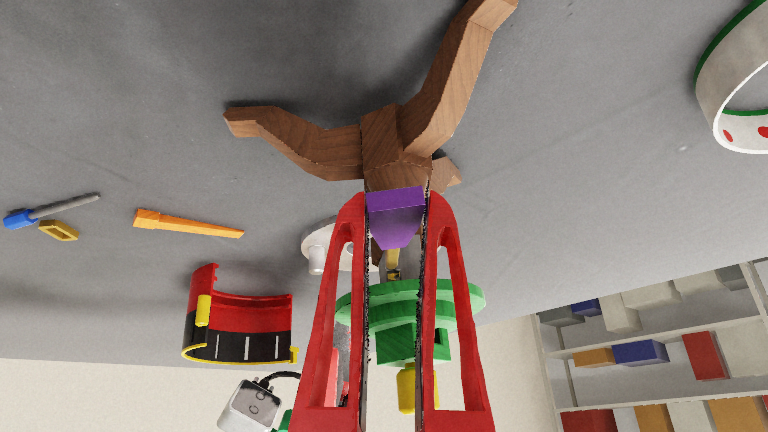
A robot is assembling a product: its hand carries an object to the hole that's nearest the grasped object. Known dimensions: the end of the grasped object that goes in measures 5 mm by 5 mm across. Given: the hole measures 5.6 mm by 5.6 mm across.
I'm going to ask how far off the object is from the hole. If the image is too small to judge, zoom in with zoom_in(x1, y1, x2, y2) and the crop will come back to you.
zoom_in(340, 200, 440, 300)
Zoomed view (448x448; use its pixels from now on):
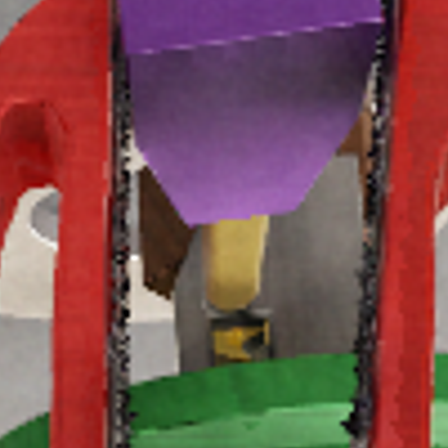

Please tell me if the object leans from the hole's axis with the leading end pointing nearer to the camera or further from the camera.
Further

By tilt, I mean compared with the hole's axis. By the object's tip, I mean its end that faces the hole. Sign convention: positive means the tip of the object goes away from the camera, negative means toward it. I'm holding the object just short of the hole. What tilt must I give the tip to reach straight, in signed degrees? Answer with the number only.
-6

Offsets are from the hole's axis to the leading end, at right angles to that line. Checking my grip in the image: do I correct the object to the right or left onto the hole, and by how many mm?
Right, 1.6 mm

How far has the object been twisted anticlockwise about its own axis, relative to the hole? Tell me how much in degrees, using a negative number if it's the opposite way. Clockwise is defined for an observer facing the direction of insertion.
5

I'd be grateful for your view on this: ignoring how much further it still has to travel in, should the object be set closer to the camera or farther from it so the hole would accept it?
closer

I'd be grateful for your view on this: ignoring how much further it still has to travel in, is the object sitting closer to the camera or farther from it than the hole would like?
farther

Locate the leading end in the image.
(229, 286)

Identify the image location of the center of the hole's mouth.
(241, 342)

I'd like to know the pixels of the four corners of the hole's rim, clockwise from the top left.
(210, 315), (268, 312), (273, 369), (214, 372)

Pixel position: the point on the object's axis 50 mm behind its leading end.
(240, 119)

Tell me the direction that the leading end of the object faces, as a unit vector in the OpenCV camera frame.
[0.00, 0.34, 0.94]

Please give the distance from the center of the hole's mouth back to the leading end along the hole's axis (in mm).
10.3 mm

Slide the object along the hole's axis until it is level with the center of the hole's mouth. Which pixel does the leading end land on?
(226, 322)
